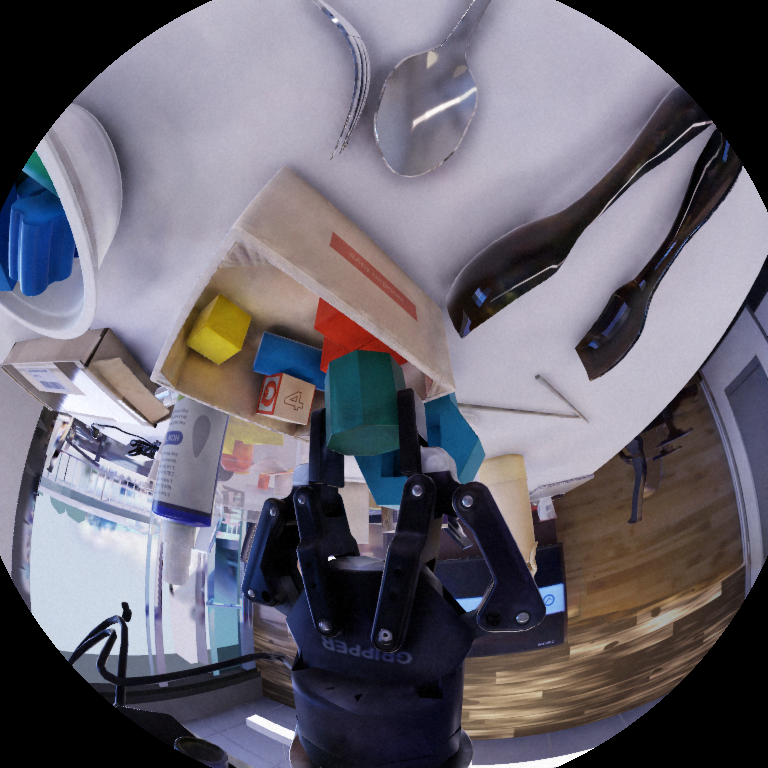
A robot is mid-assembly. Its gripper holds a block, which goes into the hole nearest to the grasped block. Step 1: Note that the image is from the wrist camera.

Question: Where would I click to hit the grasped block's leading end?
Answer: (384, 418)

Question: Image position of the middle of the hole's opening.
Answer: (410, 445)

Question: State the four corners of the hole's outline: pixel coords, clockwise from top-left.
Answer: (383, 420), (439, 413), (441, 473), (380, 477)

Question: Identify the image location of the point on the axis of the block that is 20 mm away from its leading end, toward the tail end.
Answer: (365, 405)

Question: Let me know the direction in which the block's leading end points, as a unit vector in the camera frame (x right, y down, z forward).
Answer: [0.45, 0.43, 0.78]

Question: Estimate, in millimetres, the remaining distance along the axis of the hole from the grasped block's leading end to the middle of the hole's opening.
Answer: 50.0 mm

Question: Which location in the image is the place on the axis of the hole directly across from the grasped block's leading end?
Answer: (380, 419)

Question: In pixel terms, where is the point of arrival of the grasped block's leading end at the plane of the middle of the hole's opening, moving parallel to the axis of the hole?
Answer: (413, 445)

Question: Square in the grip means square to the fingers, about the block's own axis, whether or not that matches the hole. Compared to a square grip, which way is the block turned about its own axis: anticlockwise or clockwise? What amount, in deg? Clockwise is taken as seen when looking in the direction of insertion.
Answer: 6° anticlockwise

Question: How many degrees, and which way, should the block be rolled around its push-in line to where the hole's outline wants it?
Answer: 10° clockwise.

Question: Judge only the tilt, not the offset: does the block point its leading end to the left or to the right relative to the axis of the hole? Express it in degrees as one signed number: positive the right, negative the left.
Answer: 2

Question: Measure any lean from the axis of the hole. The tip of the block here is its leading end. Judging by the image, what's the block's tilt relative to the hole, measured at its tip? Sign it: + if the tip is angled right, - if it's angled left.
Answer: 2°

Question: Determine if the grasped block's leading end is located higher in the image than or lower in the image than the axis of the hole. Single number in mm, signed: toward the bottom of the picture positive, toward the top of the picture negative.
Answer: 0.0

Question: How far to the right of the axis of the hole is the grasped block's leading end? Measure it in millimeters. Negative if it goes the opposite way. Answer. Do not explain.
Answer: 2.4

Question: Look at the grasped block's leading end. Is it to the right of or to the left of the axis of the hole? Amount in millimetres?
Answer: 2.4 mm right
